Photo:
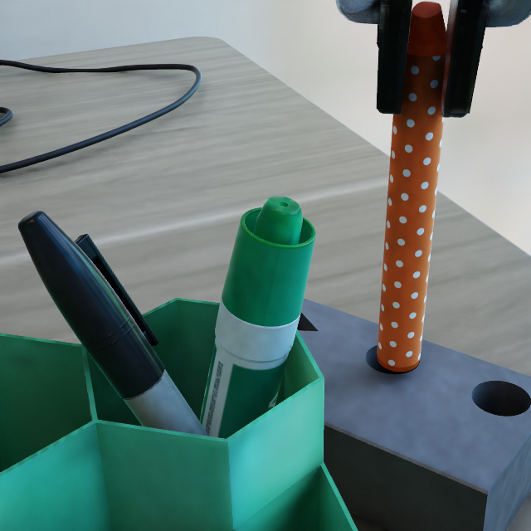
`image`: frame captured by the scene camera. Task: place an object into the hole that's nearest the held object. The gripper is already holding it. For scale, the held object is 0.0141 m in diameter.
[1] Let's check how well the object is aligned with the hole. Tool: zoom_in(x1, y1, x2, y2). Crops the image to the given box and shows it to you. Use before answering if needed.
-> zoom_in(300, 230, 510, 440)
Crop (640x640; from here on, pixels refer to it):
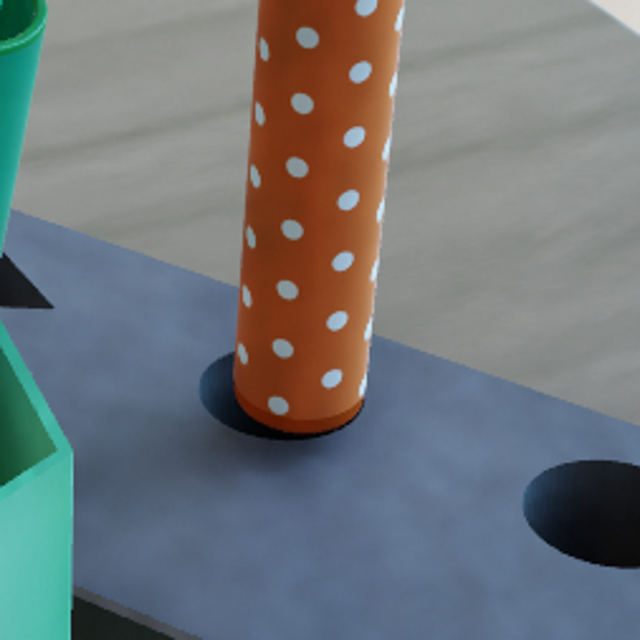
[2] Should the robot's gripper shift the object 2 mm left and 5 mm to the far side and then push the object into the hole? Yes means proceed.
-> No. Tilt the object's top 4° to the far side, pivoting on its lower end. Then make that move, and slide it straight in.
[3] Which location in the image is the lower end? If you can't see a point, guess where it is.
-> (298, 395)
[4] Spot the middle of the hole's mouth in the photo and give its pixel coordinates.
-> (281, 391)
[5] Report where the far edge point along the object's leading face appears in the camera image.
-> (300, 356)
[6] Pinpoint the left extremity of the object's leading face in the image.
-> (233, 390)
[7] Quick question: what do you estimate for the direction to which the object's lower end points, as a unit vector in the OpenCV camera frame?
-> [0.01, 0.84, 0.54]
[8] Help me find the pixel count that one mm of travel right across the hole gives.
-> 9.1
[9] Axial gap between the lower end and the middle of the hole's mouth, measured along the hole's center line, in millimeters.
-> 3 mm
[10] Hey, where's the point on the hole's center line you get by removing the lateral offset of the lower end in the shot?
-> (282, 367)
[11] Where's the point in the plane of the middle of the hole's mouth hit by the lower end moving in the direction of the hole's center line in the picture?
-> (296, 419)
